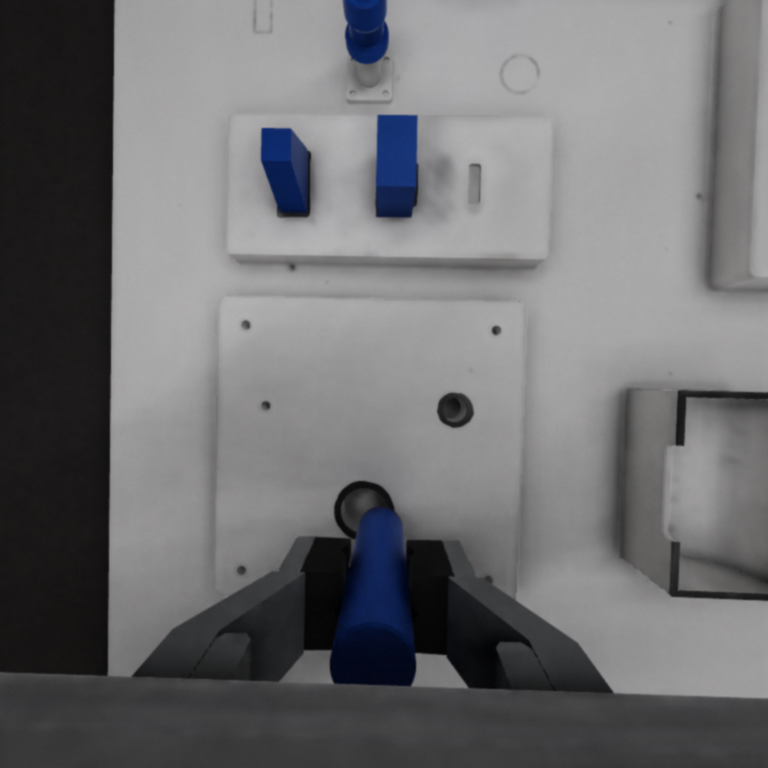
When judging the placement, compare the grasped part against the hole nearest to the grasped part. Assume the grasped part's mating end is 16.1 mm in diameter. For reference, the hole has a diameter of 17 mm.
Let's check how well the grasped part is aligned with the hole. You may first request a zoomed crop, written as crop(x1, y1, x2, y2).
crop(210, 410, 480, 680)
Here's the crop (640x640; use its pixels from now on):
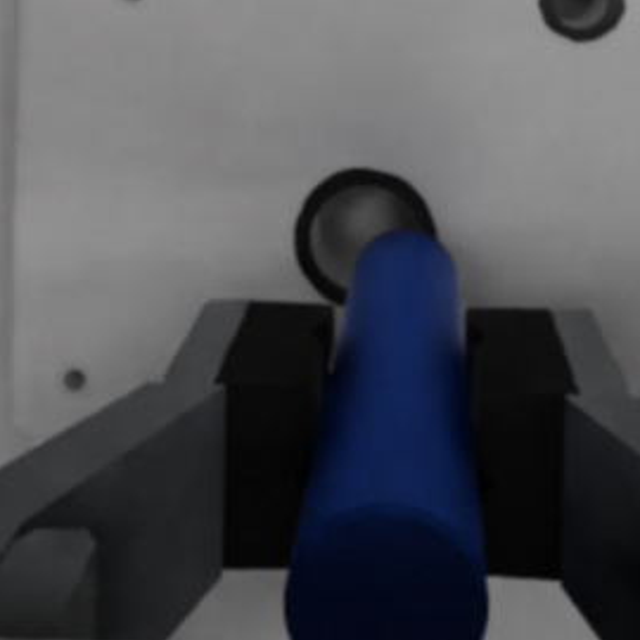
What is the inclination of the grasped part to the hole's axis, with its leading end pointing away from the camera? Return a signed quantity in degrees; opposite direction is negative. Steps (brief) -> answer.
Leading end at (404, 280)
30 mm back along its center line: (397, 421)
If it were straight, that would be at (395, 425)
The difference has a component of 3.6 px nearer to the camera
At about 9.25 px/mm, that's 3.6 / 9.25 = 0.4 mm
Its back end leans asin(0.4 / 30) = 1° that way, so its leading end points further from the camera
Answer: 1
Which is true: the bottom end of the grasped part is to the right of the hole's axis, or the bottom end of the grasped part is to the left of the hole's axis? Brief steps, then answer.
Leading end at (404, 280), hole at (365, 240)
Gap along the axis ≈ 1.5 mm
Pushed straight in, it lands at (404, 274)
Its miss has a component of 42.9 px to the right
Scale that way ≈ 6.53 px/mm
Offset = 42.9 / 6.53 = 6.6 mm
Answer: right
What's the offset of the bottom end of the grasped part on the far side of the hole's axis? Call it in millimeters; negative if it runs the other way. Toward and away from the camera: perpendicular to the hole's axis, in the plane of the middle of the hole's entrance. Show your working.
Leading end at (404, 280), hole at (365, 240)
Gap along the axis ≈ 1.5 mm
Pushed straight in, it lands at (404, 274)
Its miss has a component of 29.0 px further from the camera
Scale that way ≈ 6.47 px/mm
Offset = 29.0 / 6.47 = 4.5 mm
Answer: 4.5
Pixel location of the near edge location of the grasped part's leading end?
(411, 227)
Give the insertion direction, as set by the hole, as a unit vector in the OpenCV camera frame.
[0.02, -0.01, 1.00]
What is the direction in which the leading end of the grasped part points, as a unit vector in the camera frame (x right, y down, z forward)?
[0.01, 0.00, 1.00]
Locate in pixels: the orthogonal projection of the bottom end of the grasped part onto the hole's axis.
(365, 245)
